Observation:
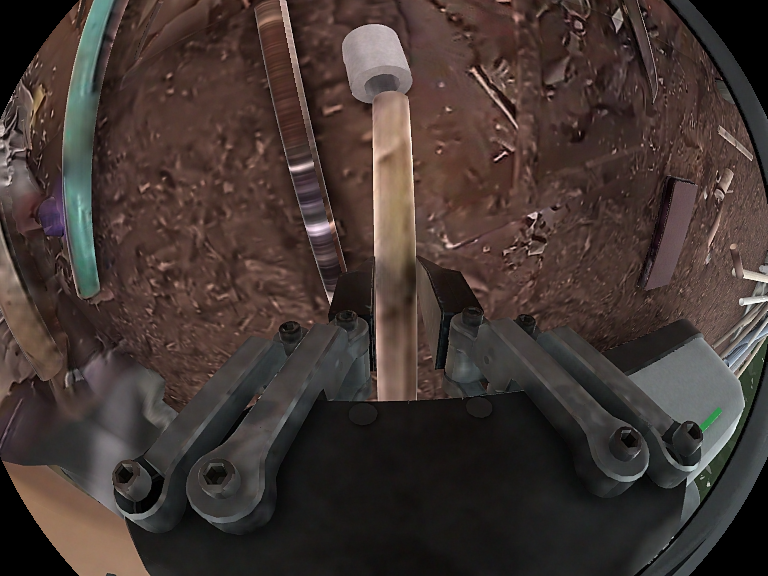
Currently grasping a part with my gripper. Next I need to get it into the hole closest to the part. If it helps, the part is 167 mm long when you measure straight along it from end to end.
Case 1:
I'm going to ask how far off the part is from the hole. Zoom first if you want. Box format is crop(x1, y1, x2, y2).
crop(310, 50, 500, 240)
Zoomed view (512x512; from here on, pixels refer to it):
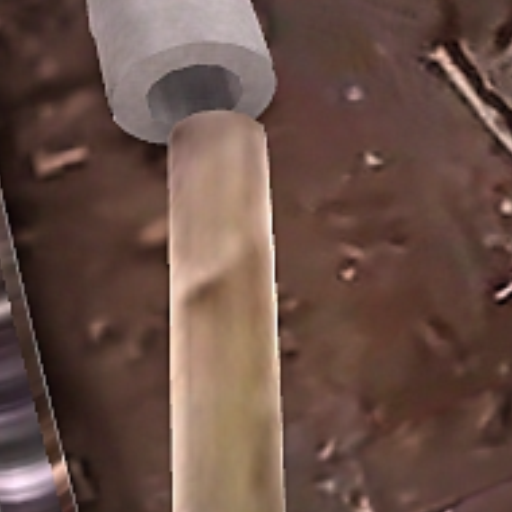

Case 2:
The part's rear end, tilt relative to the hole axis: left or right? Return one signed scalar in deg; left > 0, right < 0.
10
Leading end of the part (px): [217, 137]
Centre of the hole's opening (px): [194, 96]
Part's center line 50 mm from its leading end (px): [225, 377]
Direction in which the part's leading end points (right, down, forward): [-0.02, -1.00, -0.02]
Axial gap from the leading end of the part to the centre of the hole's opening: 11 mm
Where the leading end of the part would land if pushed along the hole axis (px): [205, 95]
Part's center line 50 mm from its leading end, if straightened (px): [276, 370]
